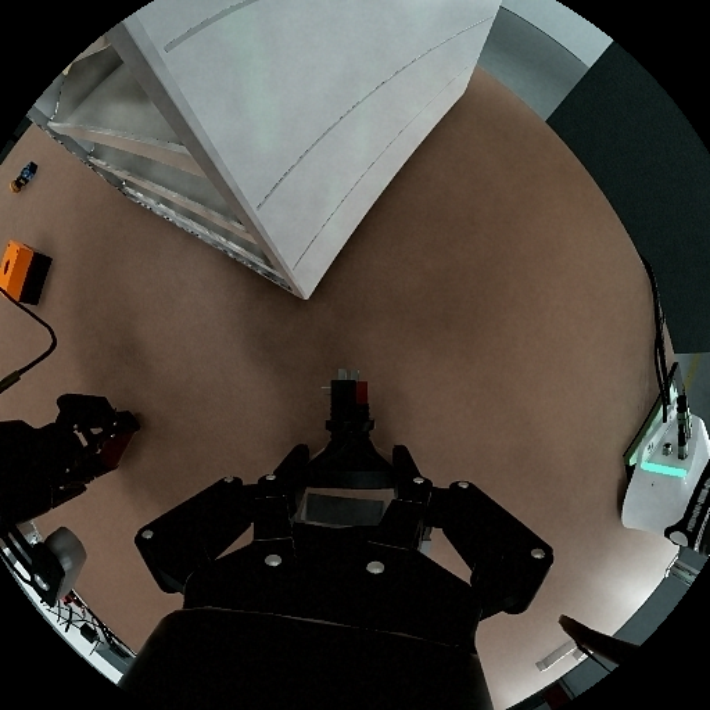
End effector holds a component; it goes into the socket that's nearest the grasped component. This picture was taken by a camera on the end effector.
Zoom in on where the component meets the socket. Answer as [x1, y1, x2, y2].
[190, 340, 410, 560]
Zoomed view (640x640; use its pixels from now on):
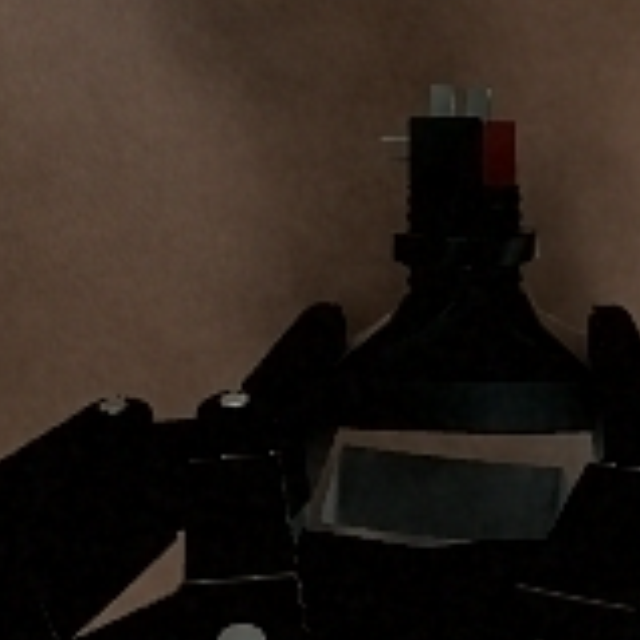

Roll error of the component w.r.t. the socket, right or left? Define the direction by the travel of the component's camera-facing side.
left

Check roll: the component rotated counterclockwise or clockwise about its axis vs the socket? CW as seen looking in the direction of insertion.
clockwise

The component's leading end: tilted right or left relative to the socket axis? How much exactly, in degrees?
8 deg right

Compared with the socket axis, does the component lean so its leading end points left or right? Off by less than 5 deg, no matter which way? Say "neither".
right

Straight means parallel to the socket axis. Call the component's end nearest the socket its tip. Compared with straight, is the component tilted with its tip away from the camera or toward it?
It's tilted with its tip toward the camera.

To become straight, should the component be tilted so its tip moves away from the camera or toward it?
It should be tilted so its tip moves away from the camera.
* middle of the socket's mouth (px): (453, 495)
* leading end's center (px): (466, 404)
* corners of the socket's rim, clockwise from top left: (341, 443), (563, 467), (587, 548), (319, 522)
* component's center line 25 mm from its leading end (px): (464, 285)
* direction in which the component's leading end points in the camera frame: [0.01, 0.99, -0.11]
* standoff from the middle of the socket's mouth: 22 mm
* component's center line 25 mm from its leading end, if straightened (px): (482, 289)
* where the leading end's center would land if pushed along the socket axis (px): (453, 495)
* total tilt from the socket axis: 9 deg
